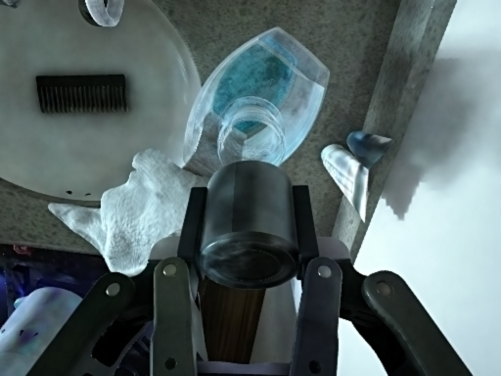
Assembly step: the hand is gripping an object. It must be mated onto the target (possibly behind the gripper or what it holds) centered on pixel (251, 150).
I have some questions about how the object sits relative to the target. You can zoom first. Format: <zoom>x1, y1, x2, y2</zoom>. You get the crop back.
<zoom>120, 20, 390, 290</zoom>
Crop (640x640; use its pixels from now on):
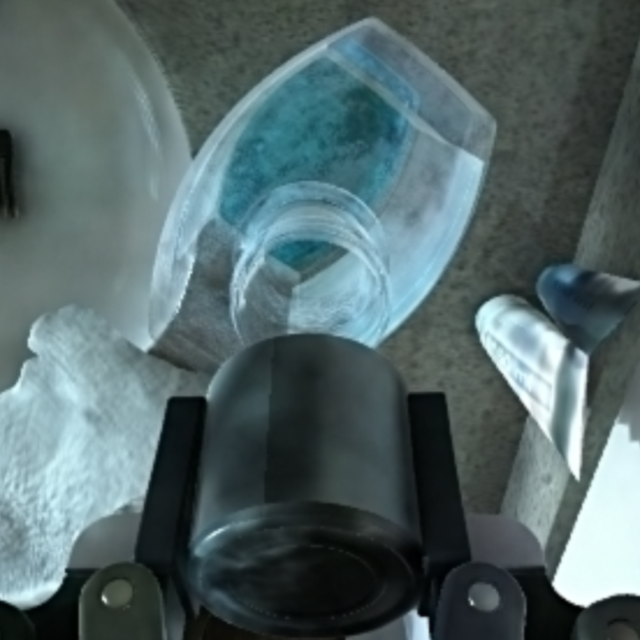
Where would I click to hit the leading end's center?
x=309, y=409
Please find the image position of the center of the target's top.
x=310, y=310
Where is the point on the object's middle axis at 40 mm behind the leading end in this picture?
x=306, y=577
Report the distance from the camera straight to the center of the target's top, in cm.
15.0 cm
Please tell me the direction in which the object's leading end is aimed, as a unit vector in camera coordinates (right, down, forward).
[0.01, -0.70, 0.71]
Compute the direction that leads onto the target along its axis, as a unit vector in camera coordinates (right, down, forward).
[0.01, -0.44, 0.90]
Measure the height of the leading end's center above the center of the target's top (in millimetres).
14.0 mm
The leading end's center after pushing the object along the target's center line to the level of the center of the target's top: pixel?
x=309, y=381
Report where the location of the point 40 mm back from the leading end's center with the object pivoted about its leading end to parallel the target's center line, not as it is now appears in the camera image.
x=307, y=522
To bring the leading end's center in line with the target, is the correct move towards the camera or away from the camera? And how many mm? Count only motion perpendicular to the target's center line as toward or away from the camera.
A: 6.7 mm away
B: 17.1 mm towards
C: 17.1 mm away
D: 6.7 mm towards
B
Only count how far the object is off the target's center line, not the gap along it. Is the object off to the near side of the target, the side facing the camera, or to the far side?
far
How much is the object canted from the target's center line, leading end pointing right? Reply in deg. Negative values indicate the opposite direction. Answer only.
0
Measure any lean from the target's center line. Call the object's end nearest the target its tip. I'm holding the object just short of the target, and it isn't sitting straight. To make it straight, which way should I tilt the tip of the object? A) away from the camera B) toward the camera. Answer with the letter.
A
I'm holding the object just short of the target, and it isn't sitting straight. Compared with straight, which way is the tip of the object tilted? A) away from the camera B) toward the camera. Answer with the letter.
B
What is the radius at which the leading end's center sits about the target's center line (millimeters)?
17.1 mm
